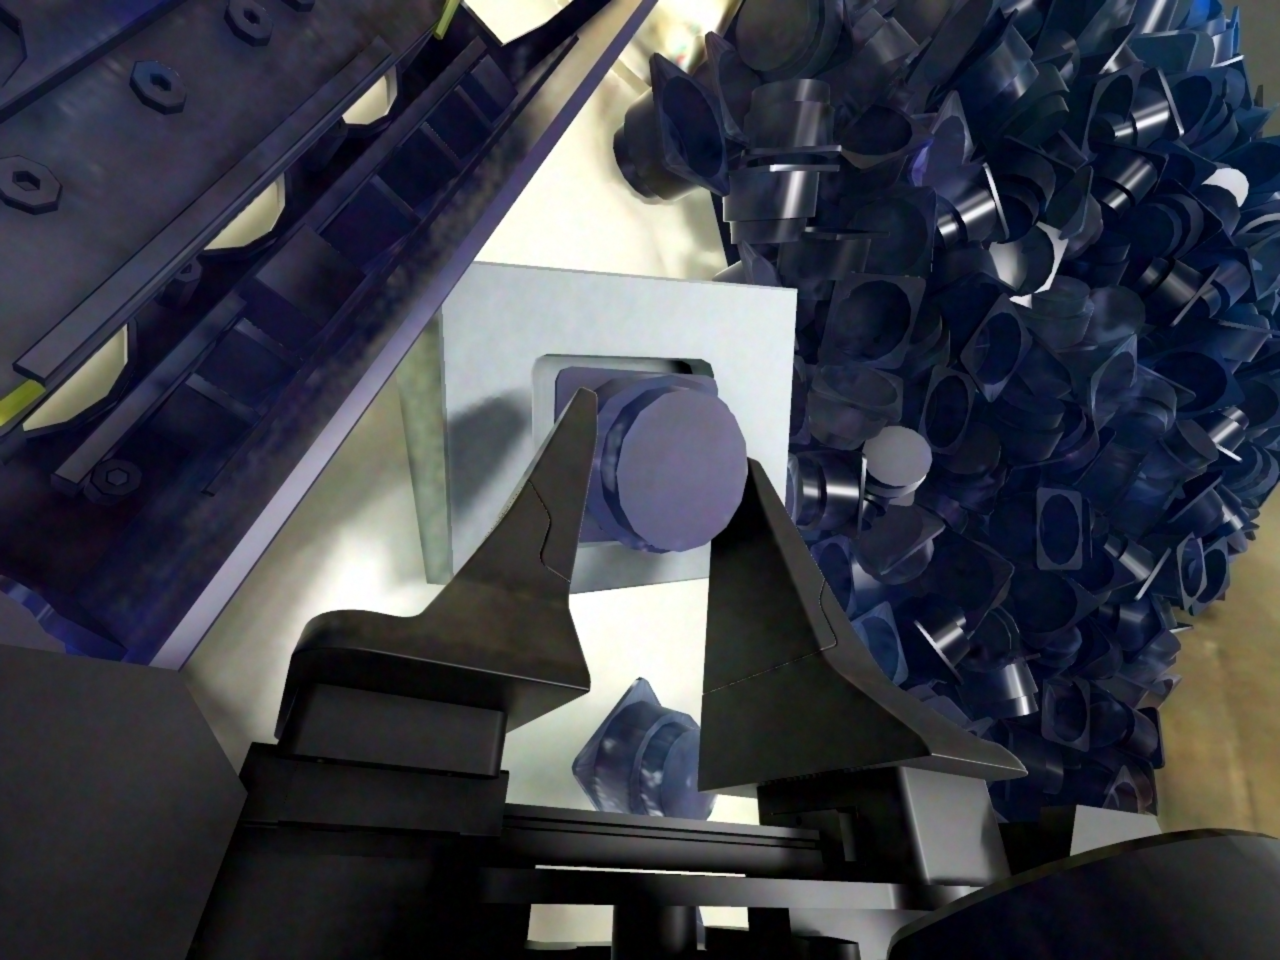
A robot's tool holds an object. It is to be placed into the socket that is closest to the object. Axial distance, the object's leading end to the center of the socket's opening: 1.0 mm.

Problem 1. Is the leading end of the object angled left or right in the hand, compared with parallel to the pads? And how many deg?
Left, 0.1 degrees
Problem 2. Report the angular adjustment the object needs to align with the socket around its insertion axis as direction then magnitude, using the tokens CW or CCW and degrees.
CCW 2.2
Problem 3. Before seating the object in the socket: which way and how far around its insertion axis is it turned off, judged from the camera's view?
clockwise 2.2°
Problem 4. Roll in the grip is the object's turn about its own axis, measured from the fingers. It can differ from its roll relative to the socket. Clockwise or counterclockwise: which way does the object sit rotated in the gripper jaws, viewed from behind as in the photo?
Counterclockwise
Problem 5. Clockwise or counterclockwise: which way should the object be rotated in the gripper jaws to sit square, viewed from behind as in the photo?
Clockwise
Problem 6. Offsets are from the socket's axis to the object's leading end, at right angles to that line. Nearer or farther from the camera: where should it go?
nearer
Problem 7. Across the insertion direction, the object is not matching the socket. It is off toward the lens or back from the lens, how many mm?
Back from the lens, 2.1 mm.
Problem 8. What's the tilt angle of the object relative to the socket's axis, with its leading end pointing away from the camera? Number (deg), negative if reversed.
-0.7
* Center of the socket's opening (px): [627, 452]
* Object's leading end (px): [635, 456]
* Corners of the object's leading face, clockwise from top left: [555, 365], [715, 376], [704, 534], [550, 541]
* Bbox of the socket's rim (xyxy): [530, 353, 714, 552]
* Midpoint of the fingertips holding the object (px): [658, 436]
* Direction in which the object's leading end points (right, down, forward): [-0.37, -0.15, 0.92]
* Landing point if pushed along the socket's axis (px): [634, 455]
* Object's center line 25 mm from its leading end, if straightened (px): [675, 470]
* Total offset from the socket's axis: 2.2 mm
